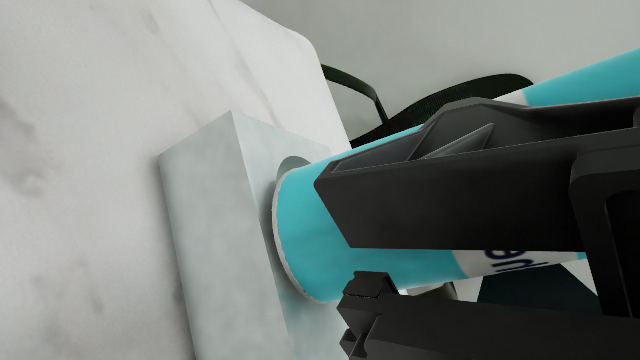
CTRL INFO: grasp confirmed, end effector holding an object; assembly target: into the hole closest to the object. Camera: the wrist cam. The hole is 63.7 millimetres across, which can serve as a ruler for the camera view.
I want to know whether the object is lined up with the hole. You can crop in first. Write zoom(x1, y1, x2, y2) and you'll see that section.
zoom(110, 30, 440, 360)
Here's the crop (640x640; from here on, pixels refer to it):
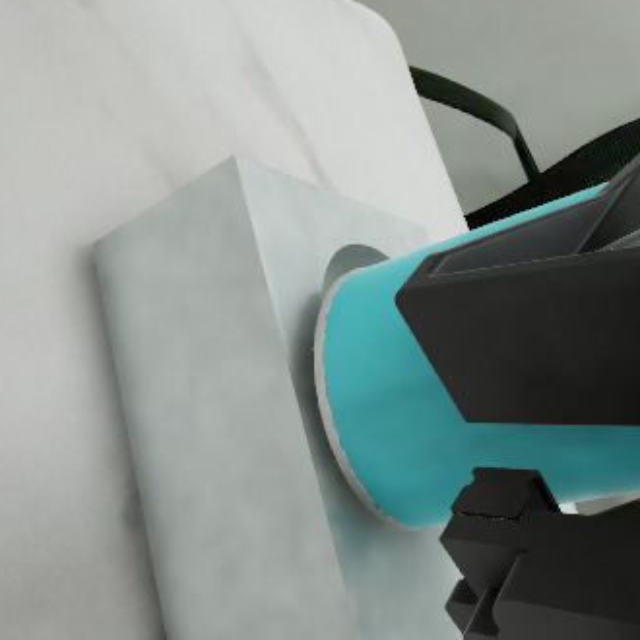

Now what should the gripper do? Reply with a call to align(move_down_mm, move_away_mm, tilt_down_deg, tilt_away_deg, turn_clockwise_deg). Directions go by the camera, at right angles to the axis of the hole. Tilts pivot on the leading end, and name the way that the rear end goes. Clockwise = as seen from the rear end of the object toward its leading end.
align(-8.9, 17.8, -6, 1, 0)
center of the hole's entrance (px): (399, 354)
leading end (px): (394, 395)
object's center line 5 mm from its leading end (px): (412, 390)
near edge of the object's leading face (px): (323, 427)
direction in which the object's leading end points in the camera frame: [-0.85, 0.28, 0.45]
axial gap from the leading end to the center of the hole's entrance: 3.8 mm
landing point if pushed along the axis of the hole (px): (381, 400)
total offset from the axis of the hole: 19.9 mm
